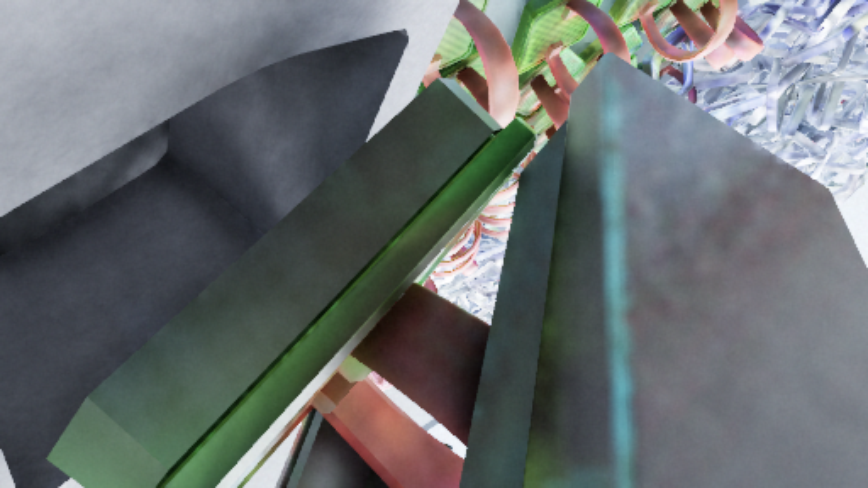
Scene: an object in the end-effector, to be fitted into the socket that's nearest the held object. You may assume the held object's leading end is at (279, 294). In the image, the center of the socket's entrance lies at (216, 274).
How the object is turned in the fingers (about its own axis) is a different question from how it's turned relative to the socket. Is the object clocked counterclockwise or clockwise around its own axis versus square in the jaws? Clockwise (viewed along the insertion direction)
counterclockwise
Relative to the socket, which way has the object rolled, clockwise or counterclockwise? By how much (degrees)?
19° counterclockwise
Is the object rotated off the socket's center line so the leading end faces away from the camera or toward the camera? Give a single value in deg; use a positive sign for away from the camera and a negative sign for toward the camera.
-4
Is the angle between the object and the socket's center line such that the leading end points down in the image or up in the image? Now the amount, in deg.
1° up
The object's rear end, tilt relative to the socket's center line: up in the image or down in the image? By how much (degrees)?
1° down
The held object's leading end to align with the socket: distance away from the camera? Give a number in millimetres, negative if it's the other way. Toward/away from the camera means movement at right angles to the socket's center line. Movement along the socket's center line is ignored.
-2
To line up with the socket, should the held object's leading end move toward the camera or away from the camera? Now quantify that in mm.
2 mm toward
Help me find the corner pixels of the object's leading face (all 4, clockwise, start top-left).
(14, 451), (463, 45), (375, 238), (154, 464)
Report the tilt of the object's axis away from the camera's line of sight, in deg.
80
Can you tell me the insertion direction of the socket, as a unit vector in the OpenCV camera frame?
[-0.77, -0.63, 0.11]
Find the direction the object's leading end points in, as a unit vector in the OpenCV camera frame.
[-0.75, -0.66, 0.04]
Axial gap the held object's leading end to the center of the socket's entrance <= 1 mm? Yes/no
no
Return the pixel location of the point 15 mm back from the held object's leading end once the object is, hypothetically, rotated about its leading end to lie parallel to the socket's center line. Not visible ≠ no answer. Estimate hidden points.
(391, 390)
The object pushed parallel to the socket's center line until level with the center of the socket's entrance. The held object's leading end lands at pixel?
(239, 259)
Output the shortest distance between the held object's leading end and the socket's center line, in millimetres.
3
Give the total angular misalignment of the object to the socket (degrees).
4
